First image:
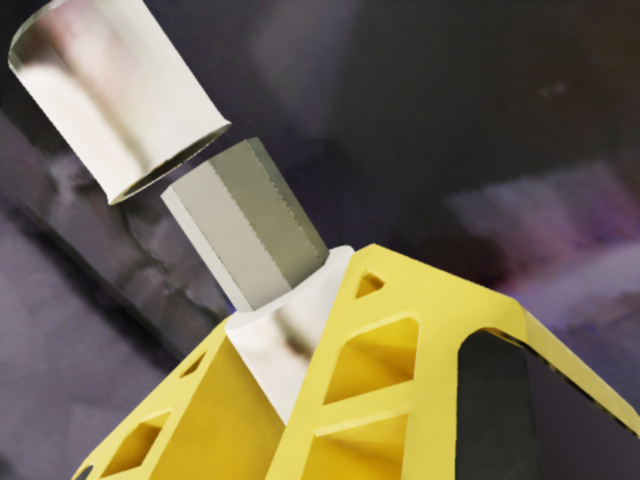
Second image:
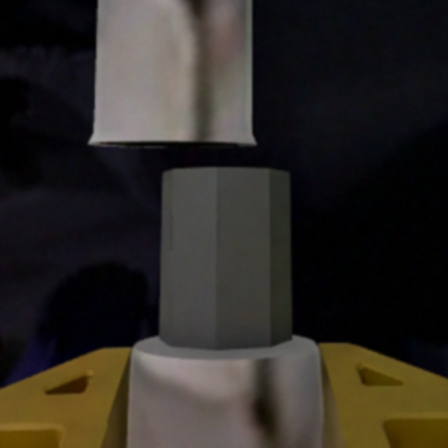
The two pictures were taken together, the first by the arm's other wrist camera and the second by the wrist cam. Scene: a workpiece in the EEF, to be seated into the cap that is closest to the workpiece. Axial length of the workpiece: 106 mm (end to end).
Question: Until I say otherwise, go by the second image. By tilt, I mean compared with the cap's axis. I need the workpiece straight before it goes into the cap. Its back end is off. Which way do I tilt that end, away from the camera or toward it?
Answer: Away from the camera.

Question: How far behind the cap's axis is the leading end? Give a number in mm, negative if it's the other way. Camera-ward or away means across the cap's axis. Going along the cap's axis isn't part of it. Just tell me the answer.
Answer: -2

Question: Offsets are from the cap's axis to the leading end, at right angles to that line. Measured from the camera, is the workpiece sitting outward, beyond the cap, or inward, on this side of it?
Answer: Inward

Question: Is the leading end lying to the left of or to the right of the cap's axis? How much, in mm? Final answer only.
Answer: 7 mm right
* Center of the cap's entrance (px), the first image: [172, 163]
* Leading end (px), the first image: [209, 165]
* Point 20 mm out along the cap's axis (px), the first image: [244, 261]
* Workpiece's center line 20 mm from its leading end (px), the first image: [279, 273]
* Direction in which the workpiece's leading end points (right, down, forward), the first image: [-0.53, -0.84, -0.13]
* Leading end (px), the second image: [225, 171]
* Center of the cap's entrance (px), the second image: [173, 144]
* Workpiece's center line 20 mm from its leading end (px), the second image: [226, 324]
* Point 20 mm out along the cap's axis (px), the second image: [171, 291]
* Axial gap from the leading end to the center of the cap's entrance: 4 mm
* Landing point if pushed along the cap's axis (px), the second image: [225, 144]
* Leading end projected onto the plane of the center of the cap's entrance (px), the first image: [194, 145]

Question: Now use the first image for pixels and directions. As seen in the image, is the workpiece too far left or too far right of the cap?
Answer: Too far right

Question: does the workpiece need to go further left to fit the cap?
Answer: yes
